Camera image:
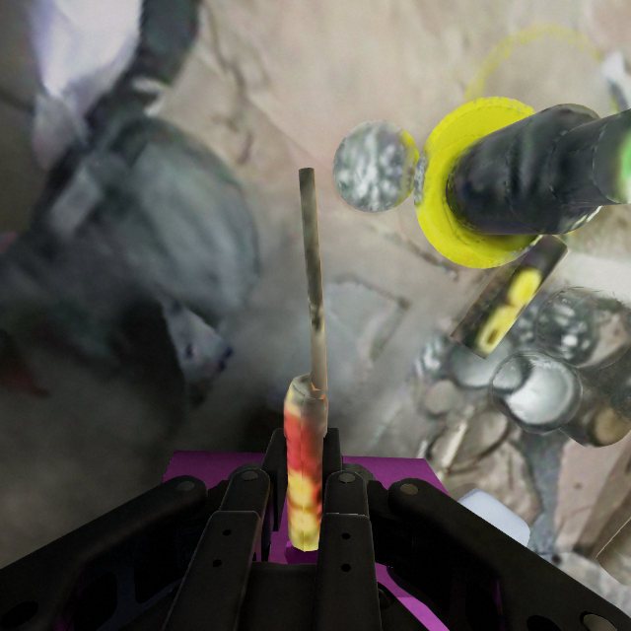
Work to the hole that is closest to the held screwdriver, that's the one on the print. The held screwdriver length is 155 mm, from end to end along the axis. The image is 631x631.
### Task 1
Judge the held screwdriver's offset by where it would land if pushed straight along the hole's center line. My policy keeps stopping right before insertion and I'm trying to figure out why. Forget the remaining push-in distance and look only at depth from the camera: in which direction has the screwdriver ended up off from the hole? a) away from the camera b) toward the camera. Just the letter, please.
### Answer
b

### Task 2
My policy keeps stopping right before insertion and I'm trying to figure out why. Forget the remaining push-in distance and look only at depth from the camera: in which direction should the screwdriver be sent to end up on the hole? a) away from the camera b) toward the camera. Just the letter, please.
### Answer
a

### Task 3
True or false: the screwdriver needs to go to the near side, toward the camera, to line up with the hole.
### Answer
False

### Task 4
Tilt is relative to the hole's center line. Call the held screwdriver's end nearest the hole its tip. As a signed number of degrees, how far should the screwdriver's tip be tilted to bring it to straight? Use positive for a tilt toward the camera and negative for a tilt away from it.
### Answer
+2°

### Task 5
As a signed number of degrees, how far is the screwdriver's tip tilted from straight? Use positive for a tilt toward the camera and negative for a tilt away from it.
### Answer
-2°

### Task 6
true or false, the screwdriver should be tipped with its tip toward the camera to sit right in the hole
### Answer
true

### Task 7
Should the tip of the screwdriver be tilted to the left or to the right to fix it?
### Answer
The tip should be tilted to the left.
